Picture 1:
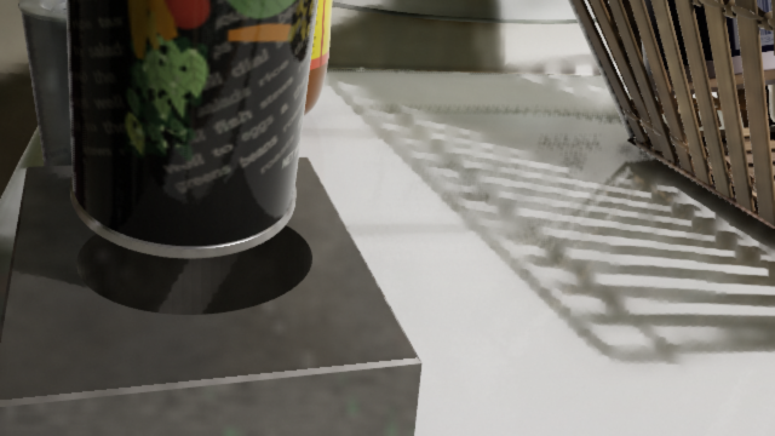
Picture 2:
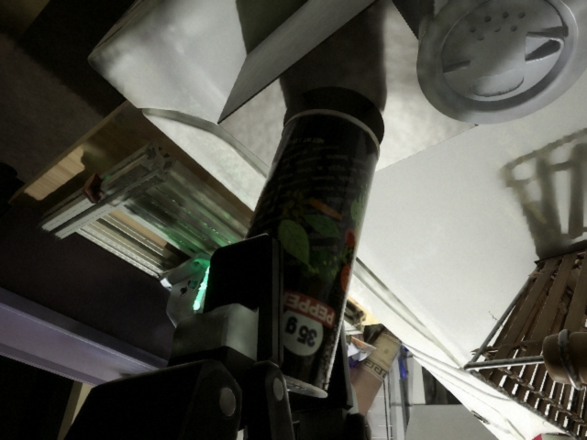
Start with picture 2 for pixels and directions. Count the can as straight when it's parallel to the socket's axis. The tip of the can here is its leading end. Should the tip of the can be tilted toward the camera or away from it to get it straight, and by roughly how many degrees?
Away from the camera, 9.0°

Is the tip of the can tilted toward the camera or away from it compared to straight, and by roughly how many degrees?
Toward the camera, 9.0°

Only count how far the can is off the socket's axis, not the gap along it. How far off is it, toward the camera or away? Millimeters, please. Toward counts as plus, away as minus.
+3 mm

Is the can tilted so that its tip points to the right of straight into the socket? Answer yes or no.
yes
